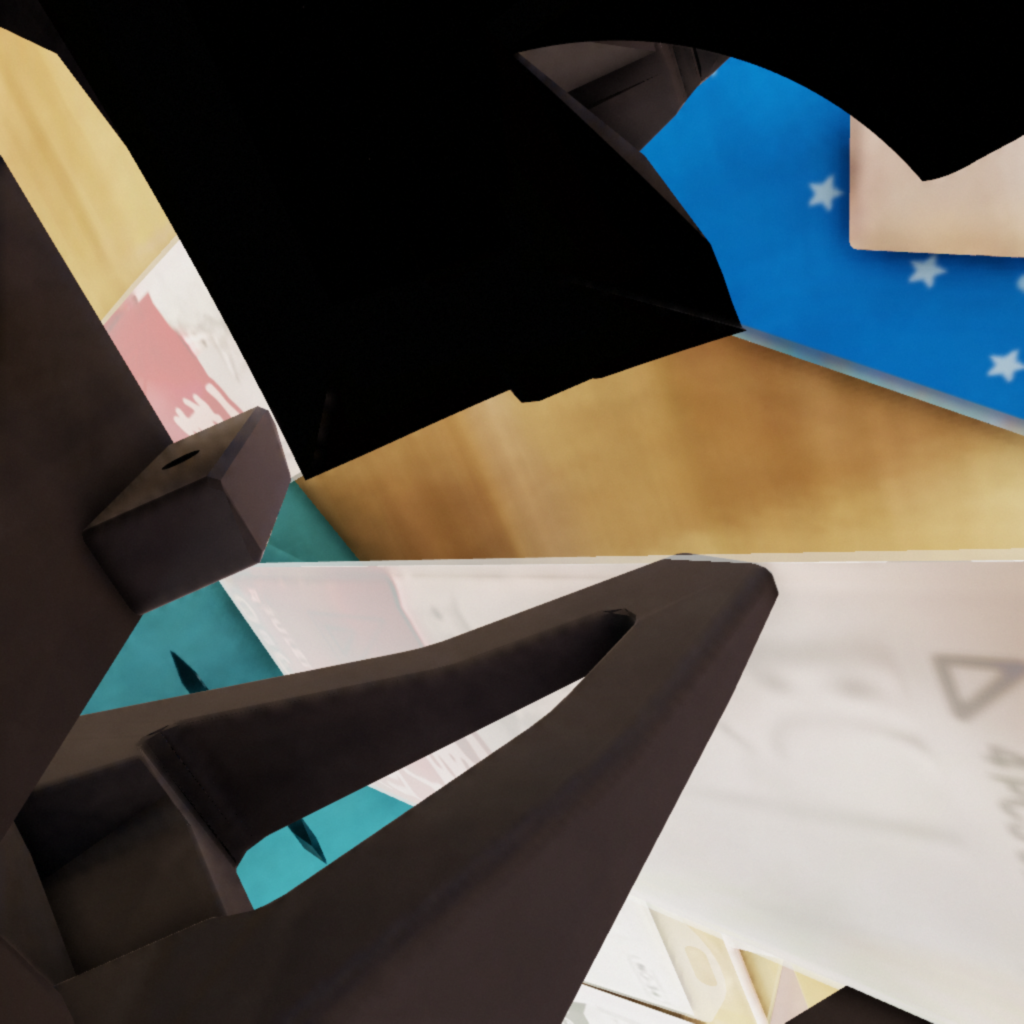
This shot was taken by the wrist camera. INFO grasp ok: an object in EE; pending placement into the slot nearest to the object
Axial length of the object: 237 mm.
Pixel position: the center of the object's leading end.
x=285, y=678

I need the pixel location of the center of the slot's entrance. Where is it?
x=252, y=763

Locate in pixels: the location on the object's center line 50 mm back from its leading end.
x=363, y=698

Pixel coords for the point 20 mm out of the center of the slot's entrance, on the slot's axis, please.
x=269, y=784

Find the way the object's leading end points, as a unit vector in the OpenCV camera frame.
[-0.62, 0.06, 0.78]

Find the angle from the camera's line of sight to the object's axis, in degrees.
23.4°

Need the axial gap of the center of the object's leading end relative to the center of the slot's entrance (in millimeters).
1.4 mm

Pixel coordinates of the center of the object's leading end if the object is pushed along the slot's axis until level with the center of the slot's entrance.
x=284, y=677

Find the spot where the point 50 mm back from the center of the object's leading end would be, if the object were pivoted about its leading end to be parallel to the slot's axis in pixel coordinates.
x=342, y=717

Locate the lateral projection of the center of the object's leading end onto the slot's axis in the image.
x=253, y=764

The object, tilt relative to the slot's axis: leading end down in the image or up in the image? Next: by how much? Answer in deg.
Down, 4.6°

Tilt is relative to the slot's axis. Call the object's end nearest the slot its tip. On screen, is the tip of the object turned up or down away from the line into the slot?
down

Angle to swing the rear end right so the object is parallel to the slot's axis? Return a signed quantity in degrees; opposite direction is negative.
-6.7

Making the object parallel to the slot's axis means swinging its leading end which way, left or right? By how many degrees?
Right, 6.7°

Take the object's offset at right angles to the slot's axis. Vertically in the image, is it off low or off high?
High

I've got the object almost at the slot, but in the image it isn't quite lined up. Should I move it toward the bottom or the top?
bottom
